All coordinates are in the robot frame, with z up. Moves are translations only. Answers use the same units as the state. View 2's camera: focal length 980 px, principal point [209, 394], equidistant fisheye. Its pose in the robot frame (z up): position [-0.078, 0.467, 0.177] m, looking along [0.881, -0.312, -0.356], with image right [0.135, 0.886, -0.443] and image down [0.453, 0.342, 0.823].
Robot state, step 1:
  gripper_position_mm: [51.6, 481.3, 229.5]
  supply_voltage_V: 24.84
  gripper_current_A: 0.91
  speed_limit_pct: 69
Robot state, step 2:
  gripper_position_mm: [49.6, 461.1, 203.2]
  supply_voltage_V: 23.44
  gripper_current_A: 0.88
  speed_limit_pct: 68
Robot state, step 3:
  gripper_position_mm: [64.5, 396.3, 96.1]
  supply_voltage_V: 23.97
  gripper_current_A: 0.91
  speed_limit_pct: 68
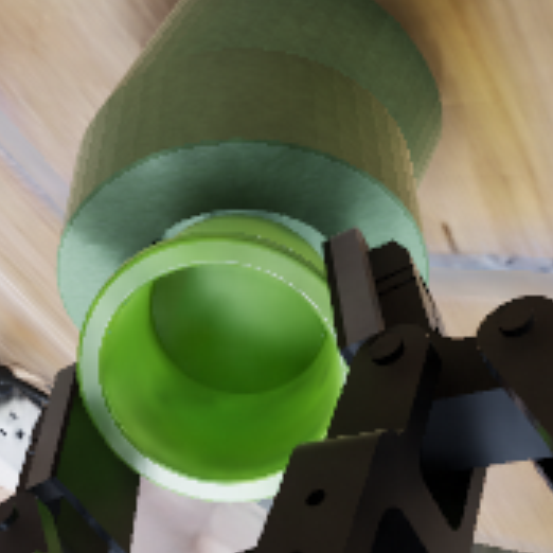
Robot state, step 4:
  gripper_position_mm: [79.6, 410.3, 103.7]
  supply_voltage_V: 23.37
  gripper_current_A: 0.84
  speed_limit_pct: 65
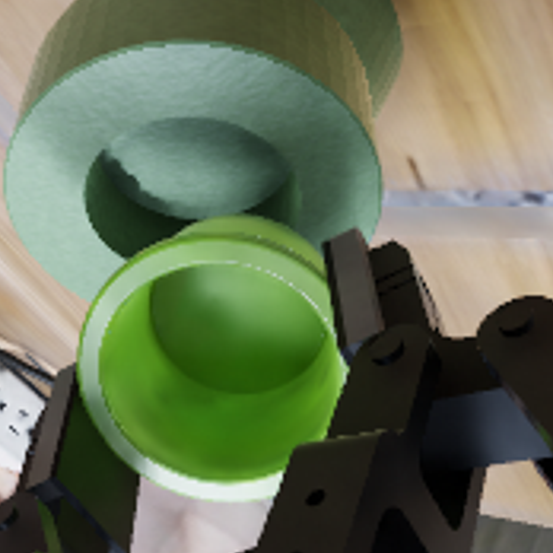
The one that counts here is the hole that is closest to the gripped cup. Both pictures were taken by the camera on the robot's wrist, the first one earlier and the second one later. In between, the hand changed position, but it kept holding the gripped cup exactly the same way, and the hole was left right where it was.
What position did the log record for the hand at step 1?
[51.6, 481.3, 229.5]
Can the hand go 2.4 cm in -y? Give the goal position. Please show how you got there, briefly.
Now at [79.6, 410.3, 103.7]
Move by [0.0, -24.0, 0.0]
x: 79.6 + 0.0 = 79.6
y: 410.3 - 24.0 = 386.3
z: 103.7 + 0.0 = 103.7
Answer: [79.6, 386.3, 103.7]
